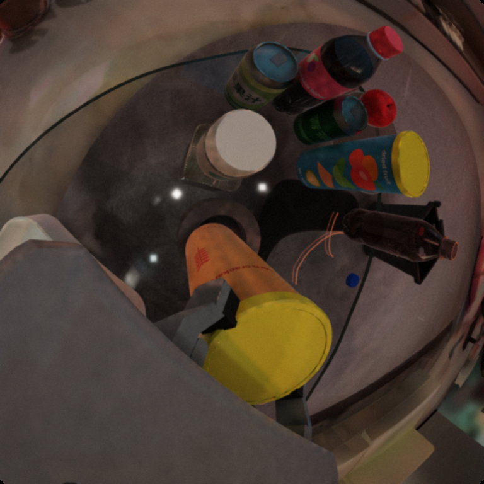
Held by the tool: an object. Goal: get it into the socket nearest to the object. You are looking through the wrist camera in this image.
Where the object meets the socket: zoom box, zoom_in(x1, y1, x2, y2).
zoom_in(150, 220, 380, 450)
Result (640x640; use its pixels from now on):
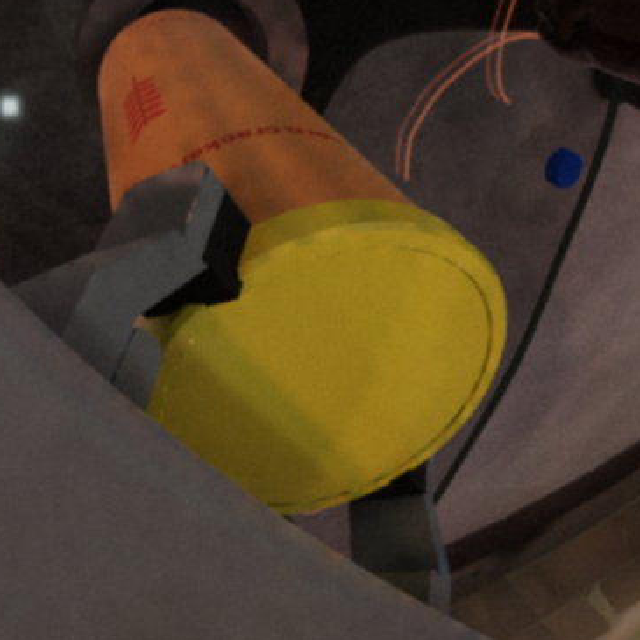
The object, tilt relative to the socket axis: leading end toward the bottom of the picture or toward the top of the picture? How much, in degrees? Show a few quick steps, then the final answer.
Leading end at (173, 82)
50 mm back along its center line: (192, 119)
If it were straight, that would be at (198, 115)
The difference has a component of 3.8 px toward the bottom of the picture
At about 2.53 px/mm, that's 3.8 / 2.53 = 1.5 mm
Its tail end leans asin(1.5 / 50) = 2° that way, so its leading end points toward the top of the picture
So: Up, 2°
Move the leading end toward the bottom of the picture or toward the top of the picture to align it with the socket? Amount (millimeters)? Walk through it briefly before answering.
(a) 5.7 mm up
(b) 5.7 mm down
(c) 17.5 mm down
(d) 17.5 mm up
Leading end at (173, 82), socket at (197, 61)
Gap along the axis ≈ 12.9 mm
Pushed straight in, it lands at (168, 75)
Its miss has a component of 11.9 px toward the bottom of the picture
Scale that way ≈ 2.08 px/mm
Offset = 11.9 / 2.08 = 5.7 mm
So: a
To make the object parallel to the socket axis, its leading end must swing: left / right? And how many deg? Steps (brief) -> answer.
Leading end at (173, 82)
50 mm back along its center line: (192, 119)
If it were straight, that would be at (198, 115)
The difference has a component of 6.5 px left
At about 2.6 px/mm, that's 6.5 / 2.6 = 2.5 mm
Its tail end leans asin(2.5 / 50) = 3° that way, so its leading end points right
So: Left, 3°
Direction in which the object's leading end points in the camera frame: [-0.26, -0.25, 0.93]
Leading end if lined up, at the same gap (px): (203, 67)
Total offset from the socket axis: 15.0 mm
